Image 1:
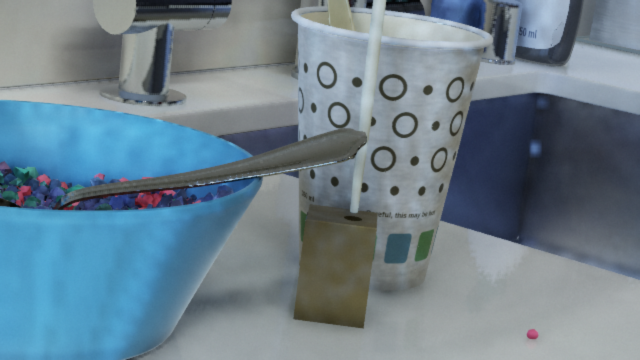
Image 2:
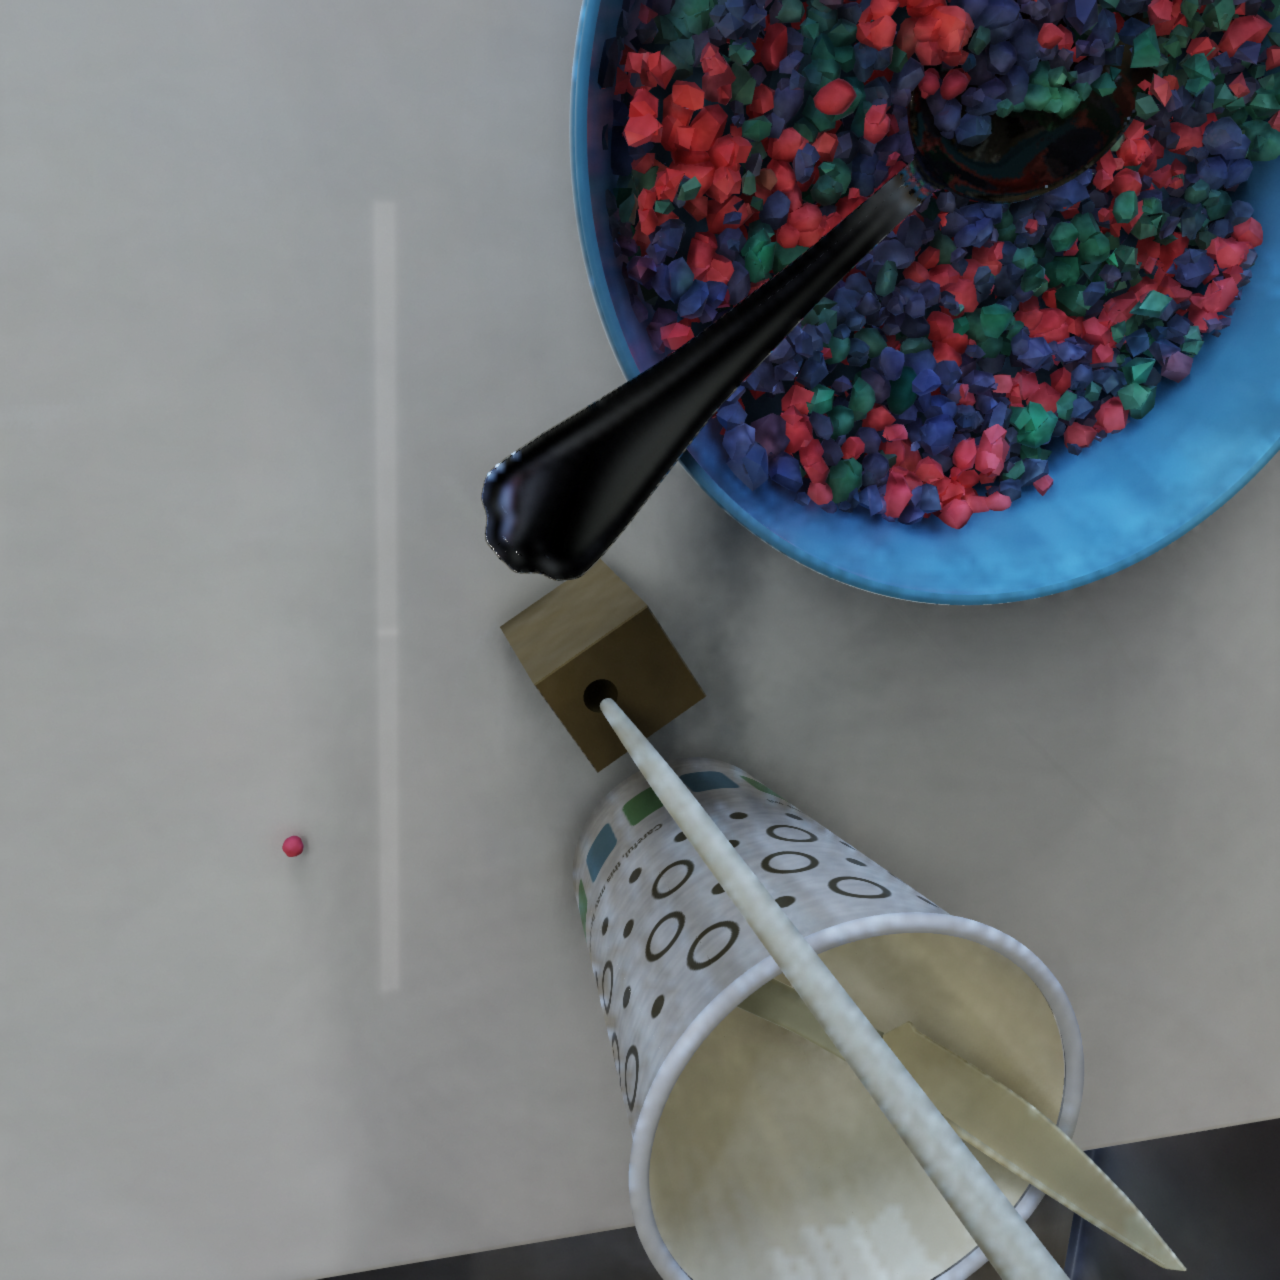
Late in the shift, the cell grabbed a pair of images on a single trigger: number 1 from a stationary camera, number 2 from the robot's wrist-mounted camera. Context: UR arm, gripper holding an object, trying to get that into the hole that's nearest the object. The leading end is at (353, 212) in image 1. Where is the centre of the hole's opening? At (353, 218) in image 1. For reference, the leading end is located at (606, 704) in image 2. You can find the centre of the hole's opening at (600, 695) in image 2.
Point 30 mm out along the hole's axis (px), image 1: (362, 146)
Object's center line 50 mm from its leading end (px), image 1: (368, 92)
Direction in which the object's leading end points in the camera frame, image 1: [-0.11, 0.97, 0.23]
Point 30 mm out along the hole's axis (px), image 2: (638, 748)
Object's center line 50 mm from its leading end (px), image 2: (679, 802)
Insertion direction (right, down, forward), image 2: [-0.27, -0.29, 0.92]
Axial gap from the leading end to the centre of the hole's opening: 2.2 mm
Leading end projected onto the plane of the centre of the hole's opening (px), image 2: (604, 701)
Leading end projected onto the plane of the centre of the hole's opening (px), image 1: (353, 217)

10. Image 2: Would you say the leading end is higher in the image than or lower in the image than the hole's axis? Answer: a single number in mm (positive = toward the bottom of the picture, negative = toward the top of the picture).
1.3

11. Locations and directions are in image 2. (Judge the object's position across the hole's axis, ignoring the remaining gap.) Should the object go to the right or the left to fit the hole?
It should go to the left.

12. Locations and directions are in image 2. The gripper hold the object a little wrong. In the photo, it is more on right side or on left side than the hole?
Right side

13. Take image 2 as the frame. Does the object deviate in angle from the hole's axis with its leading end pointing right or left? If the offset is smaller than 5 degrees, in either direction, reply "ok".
ok
